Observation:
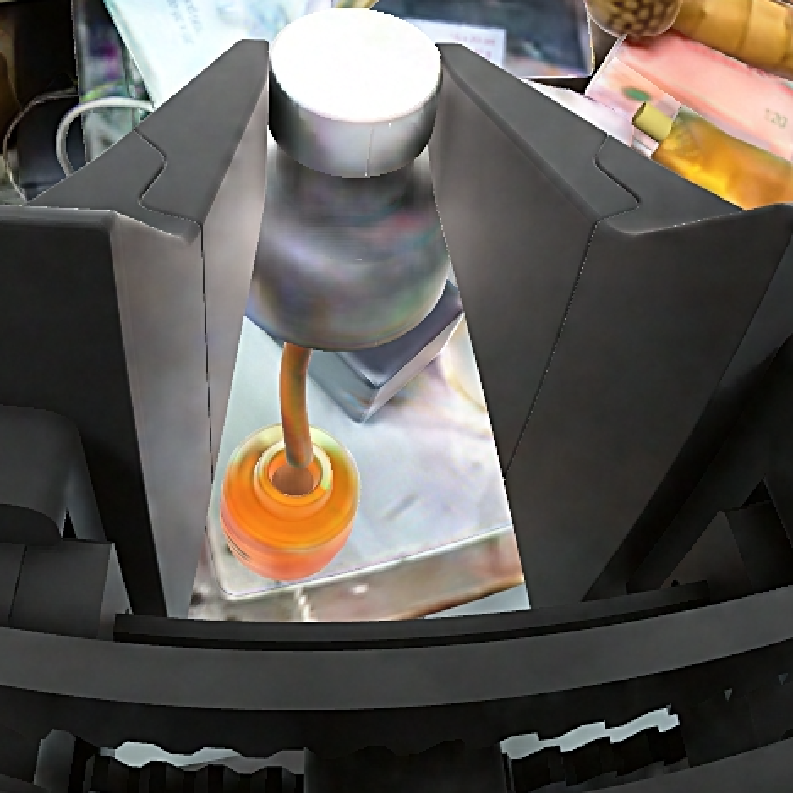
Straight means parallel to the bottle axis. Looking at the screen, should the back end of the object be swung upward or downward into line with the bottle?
downward
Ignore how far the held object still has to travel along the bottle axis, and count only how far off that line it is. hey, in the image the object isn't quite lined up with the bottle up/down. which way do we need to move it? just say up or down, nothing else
up
